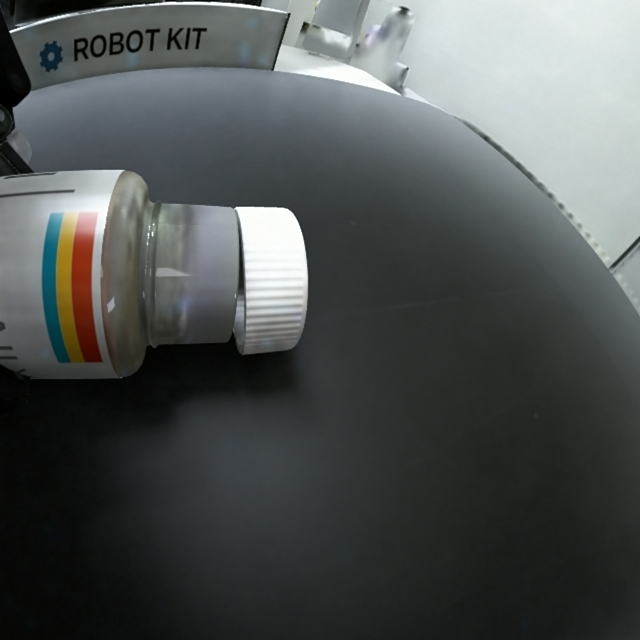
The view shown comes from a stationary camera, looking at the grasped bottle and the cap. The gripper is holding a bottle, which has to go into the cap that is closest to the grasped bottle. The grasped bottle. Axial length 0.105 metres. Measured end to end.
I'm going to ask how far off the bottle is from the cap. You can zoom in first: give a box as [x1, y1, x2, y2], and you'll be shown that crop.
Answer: [0, 90, 390, 480]
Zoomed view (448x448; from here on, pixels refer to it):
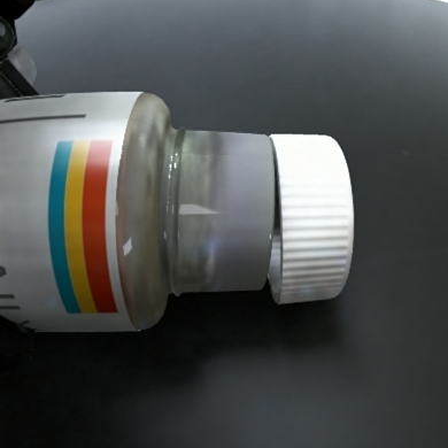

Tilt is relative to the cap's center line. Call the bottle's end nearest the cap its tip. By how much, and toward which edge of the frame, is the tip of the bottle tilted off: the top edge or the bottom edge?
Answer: 4° toward the bottom edge

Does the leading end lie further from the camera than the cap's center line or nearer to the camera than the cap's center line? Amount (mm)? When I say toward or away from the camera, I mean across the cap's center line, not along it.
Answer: Hard to tell from this view: probably between 6.0 mm nearer and 4.0 mm further. A closer look or another angle would help.

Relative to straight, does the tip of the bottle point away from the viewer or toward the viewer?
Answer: away

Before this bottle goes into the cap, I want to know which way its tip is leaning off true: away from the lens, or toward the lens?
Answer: Away from the lens

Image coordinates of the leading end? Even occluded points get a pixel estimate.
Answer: (258, 212)

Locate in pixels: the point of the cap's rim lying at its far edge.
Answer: (262, 219)

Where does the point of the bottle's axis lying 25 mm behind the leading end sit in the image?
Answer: (147, 211)

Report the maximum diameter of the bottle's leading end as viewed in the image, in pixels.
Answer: 155

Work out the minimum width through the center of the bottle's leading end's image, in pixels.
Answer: 27

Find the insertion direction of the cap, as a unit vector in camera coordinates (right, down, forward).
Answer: [0.93, -0.08, 0.37]

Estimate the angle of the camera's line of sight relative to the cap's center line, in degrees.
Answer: 83

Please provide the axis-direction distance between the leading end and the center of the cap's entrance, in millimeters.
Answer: 3.0

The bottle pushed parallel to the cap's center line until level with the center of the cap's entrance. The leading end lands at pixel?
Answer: (271, 211)

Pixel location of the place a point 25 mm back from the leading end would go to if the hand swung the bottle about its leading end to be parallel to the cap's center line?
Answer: (149, 219)
